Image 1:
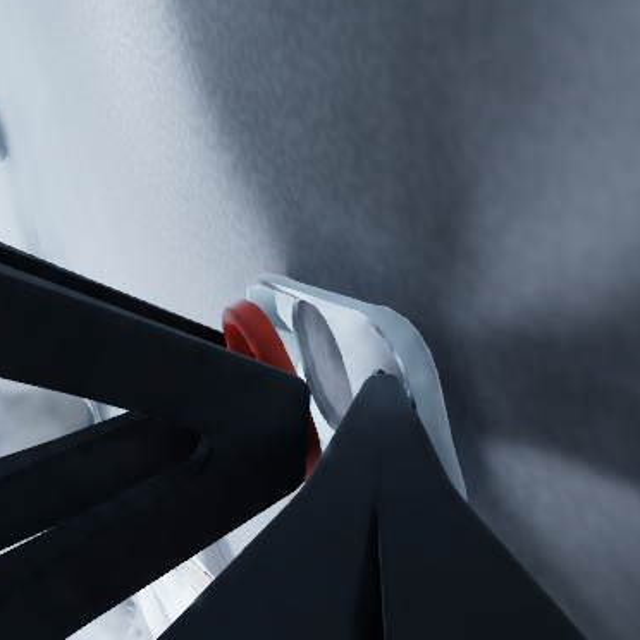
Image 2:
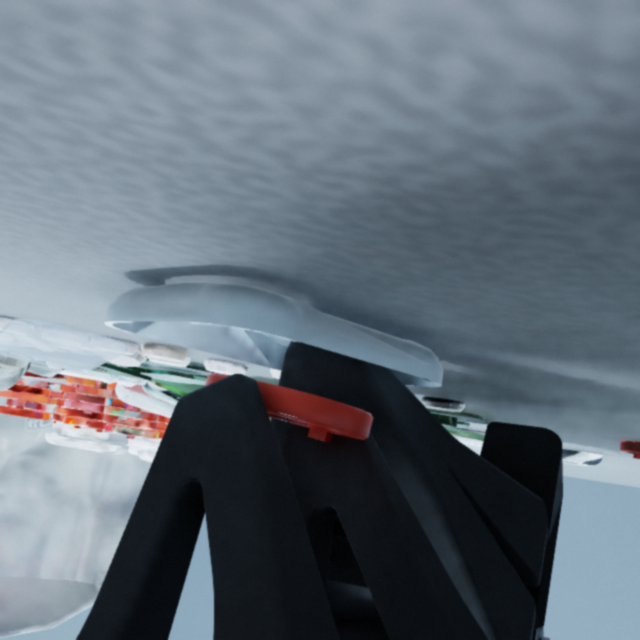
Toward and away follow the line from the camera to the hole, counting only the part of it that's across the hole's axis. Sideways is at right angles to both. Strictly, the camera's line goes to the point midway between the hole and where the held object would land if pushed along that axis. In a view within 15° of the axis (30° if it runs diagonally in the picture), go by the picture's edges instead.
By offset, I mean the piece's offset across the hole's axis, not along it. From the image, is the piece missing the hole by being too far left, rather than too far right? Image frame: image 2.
No
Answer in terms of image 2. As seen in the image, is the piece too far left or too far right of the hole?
Too far right
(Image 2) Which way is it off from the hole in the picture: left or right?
Right
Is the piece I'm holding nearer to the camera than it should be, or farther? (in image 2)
It's nearer than it should be.
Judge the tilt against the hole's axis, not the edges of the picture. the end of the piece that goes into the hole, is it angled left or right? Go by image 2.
right
